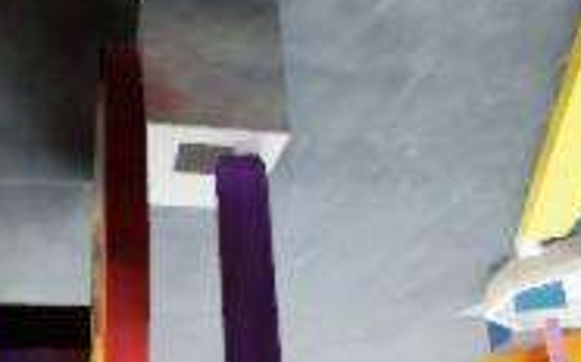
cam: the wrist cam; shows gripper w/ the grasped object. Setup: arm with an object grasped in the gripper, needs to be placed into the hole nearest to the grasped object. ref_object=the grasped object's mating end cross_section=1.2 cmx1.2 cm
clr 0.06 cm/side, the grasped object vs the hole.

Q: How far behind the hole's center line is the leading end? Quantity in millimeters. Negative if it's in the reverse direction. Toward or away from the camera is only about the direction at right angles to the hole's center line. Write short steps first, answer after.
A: Leading end at (239, 163), hole at (203, 159)
Gap along the axis ≈ 0.5 mm
Pushed straight in, it lands at (239, 161)
Its miss has a component of 3.9 px away from the viewer
Scale that way ≈ 2.29 px/mm
Offset = 3.9 / 2.29 = 1.7 mm
Answer: 1.7
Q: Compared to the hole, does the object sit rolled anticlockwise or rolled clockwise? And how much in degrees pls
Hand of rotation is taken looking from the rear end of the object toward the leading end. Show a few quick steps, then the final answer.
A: Across its leading end, its midline runs from (218, 164) to (260, 162)
Matched to the hole, that would run from (218, 162) to (260, 164)
So it's rolled about 14° anticlockwise
Answer: anticlockwise, 14 degrees
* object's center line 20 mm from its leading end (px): (244, 241)
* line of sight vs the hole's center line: 58 degrees
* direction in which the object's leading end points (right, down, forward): [-0.05, -0.96, 0.26]
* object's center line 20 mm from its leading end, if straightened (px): (244, 239)
